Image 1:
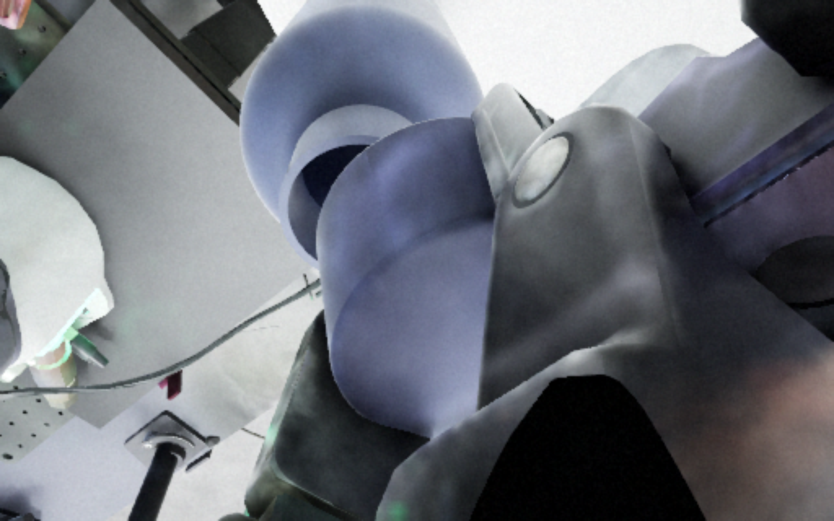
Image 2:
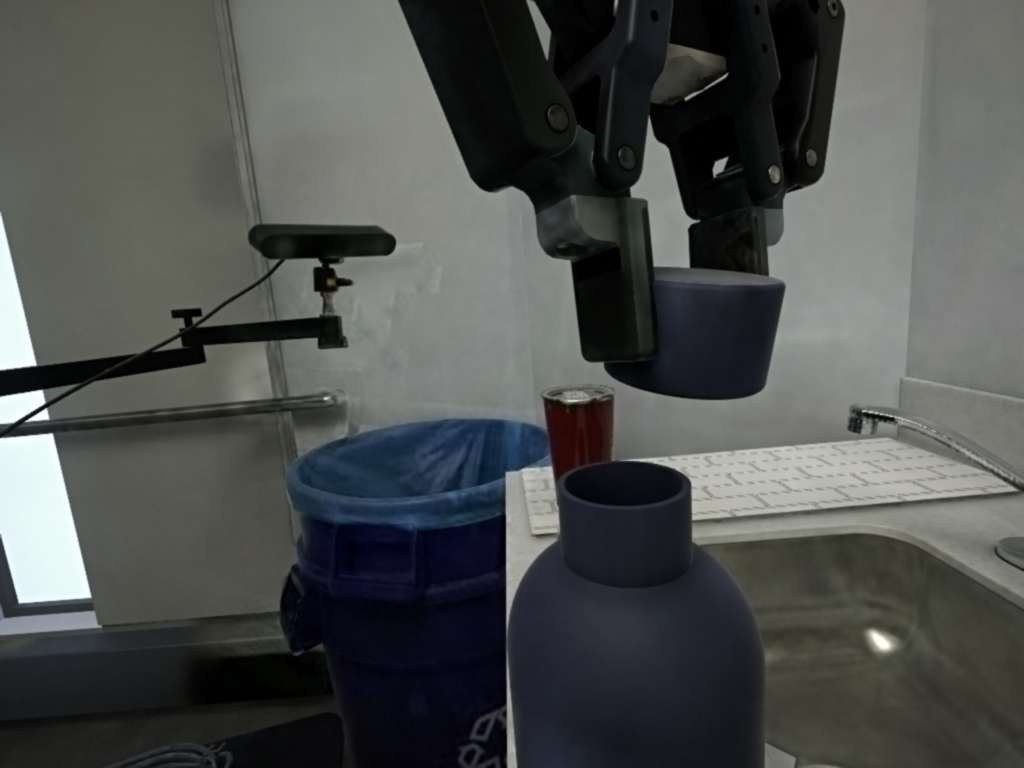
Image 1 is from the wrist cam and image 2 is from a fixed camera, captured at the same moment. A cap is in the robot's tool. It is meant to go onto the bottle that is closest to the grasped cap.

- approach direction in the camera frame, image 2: [0.08, 0.98, 0.17]
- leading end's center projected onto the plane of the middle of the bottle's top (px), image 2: (682, 472)
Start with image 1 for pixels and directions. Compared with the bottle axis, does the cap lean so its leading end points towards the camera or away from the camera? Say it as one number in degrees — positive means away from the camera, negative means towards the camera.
-6
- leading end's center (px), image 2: (680, 374)
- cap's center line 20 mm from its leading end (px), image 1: (474, 309)
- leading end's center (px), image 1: (441, 231)
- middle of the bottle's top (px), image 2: (622, 482)
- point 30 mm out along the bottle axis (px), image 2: (617, 376)
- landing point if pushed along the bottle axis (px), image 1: (429, 167)
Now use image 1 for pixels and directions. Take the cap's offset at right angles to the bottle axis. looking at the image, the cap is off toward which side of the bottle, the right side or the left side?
the right side
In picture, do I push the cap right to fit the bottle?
No
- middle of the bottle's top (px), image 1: (361, 213)
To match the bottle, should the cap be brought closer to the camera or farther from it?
Farther
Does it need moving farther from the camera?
Yes.
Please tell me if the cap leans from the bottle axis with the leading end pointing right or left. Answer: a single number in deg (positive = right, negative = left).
-9
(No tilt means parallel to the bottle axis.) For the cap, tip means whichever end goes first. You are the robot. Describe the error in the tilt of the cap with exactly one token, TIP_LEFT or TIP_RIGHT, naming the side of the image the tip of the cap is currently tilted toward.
TIP_LEFT
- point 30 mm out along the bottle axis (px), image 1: (355, 291)
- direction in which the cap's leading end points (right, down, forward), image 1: [-0.21, -0.60, 0.77]
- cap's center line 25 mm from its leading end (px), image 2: (693, 283)
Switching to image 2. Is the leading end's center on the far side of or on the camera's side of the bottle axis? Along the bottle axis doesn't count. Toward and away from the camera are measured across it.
far side
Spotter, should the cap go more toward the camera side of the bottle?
Yes
